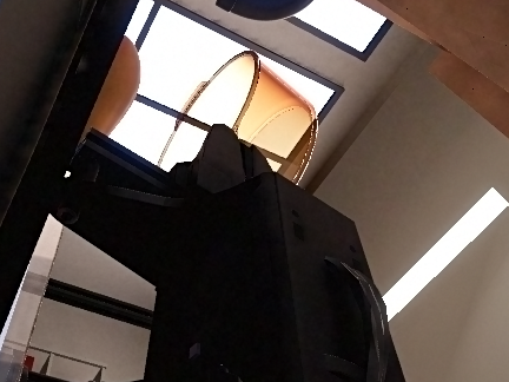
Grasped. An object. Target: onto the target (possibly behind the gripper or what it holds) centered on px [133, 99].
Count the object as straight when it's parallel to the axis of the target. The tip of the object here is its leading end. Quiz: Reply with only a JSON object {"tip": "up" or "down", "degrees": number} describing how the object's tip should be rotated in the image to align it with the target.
{"tip": "down", "degrees": 9}
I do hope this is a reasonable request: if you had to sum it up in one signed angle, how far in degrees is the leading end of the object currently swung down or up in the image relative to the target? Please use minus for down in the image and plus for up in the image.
+9°
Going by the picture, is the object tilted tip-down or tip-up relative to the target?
tip-up
